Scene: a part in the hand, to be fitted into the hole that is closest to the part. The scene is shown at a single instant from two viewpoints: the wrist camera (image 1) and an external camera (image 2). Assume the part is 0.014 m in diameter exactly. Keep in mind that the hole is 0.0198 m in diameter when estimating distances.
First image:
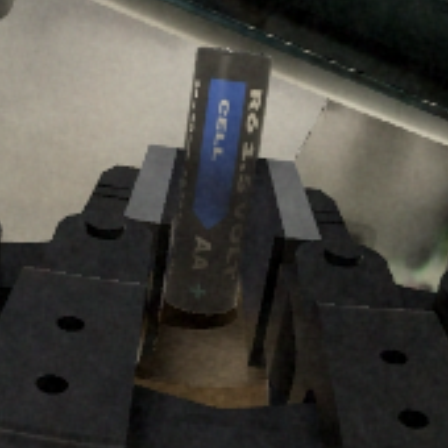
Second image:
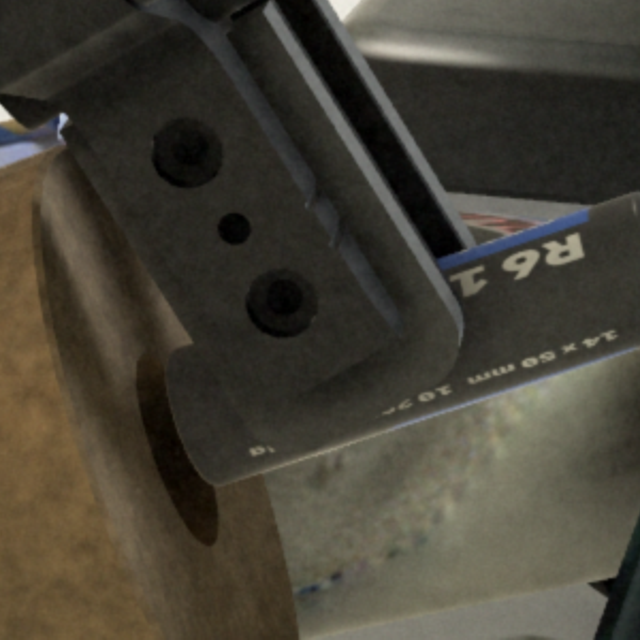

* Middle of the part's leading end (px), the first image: [198, 306]
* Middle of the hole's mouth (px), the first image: [186, 309]
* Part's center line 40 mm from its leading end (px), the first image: [228, 101]
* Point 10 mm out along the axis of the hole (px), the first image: [192, 262]
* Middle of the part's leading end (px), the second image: [182, 422]
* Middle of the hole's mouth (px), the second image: [177, 449]
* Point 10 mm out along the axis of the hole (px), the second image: [272, 415]
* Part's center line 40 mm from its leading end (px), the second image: [573, 291]
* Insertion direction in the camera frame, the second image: [-0.92, 0.34, 0.21]
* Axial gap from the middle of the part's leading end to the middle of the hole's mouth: 2.1 mm
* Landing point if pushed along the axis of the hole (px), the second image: [163, 429]
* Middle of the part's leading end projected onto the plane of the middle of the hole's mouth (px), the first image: [197, 315]
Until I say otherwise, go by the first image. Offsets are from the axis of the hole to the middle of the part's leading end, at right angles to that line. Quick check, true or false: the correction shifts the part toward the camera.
False
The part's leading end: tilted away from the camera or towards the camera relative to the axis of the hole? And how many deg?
Towards, 1°
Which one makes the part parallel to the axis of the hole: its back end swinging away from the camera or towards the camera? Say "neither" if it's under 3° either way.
neither
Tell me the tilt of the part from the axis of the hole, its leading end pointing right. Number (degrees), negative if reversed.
-1
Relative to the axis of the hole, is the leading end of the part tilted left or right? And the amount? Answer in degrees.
Left, 1°
